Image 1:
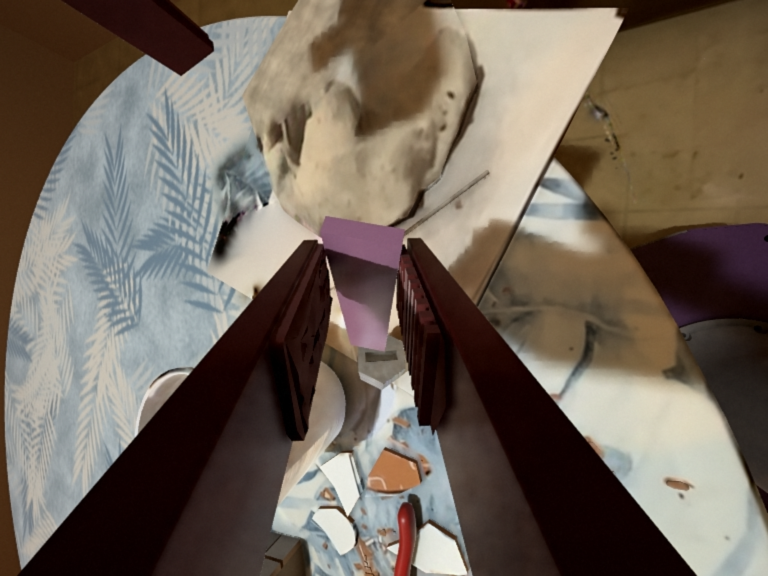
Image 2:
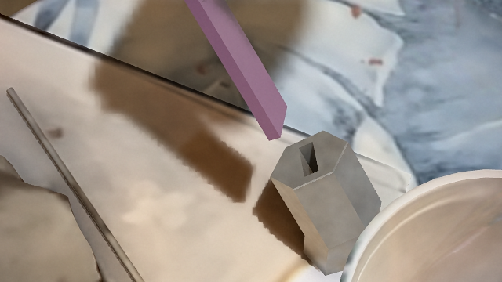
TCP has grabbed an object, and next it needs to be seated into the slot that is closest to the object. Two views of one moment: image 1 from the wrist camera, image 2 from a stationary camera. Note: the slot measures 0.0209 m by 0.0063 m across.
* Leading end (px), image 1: (368, 343)
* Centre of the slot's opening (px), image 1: (381, 356)
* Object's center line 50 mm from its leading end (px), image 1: (366, 311)
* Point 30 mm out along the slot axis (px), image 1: (382, 344)
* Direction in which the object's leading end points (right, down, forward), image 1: [-0.04, 0.45, 0.89]
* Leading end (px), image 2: (278, 123)
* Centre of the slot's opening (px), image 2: (308, 159)
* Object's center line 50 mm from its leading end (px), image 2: (220, 25)
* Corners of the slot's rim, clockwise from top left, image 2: (298, 148), (312, 141), (318, 170), (304, 177)
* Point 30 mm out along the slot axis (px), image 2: (276, 104)
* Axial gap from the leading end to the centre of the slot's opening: 26.4 mm
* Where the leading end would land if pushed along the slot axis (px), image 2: (306, 171)
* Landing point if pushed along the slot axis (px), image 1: (369, 354)

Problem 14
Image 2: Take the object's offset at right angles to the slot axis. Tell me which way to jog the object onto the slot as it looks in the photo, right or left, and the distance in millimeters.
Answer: Right, 3.2 millimeters

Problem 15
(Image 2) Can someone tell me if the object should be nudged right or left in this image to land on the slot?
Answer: It should be nudged right.

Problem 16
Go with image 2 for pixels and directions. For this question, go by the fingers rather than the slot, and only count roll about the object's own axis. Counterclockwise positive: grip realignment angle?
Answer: +13°

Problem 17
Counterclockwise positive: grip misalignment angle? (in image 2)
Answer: -13°

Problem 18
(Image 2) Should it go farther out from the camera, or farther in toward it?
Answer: Farther out from the camera, 7.3 mm.

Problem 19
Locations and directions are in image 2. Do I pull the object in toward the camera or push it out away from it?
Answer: Push it out away from the camera, 7.3 mm.

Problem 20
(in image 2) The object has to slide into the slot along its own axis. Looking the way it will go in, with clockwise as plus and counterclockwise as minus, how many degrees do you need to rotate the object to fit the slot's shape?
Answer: -15°

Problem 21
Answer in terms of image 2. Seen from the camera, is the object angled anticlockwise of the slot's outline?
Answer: No
